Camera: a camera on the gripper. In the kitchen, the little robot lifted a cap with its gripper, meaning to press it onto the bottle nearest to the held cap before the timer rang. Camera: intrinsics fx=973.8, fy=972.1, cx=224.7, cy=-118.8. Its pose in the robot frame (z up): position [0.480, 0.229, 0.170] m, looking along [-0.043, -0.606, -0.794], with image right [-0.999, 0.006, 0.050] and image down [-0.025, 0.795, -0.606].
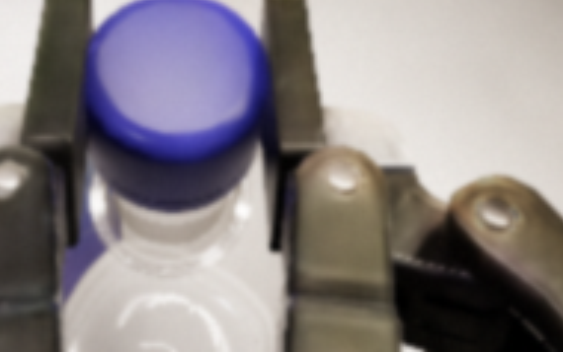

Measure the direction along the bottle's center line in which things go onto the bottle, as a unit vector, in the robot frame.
[0.00, 0.00, -1.00]
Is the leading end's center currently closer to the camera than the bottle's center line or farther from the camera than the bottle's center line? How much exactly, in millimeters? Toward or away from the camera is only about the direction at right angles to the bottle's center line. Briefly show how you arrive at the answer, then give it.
Leading end at (173, 129), bottle at (172, 150)
Gap along the axis ≈ 2.3 mm
Pushed straight on, it lands at (173, 134)
Its miss has a component of 16.3 px farther from the camera
Scale that way ≈ 5.51 px/mm
Offset = 16.3 / 5.51 = 3.0 mm
Final answer: Farther, 3.0 mm
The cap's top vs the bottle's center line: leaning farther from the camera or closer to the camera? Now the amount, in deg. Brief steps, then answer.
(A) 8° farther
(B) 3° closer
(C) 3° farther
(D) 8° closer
Leading end at (173, 129)
20 mm back along its center line: (175, 70)
If it were straight, that would be at (174, 77)
The difference has a component of 6.8 px farther from the camera
At about 5.84 px/mm, that's 6.8 / 5.84 = 1.2 mm
Its top leans asin(1.2 / 20) = 3° that way, so its leading end points closer to the camera
Final answer: C
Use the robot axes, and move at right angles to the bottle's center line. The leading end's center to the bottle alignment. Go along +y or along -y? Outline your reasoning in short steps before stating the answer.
Move right ≈ -0.1 mm, along [-1.00, -0.01, 0.00]
Move farther from the camera ≈ -3.0 mm, along [0.01, -1.00, 0.00]
y: -0.1 × -0.01 + -3.0 × -1.0 = 3.0 mm
Final answer: +y
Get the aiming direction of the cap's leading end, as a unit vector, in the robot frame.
[0.01, 0.06, -1.00]
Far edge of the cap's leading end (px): (174, 53)
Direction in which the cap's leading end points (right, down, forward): [-0.06, 0.65, 0.76]
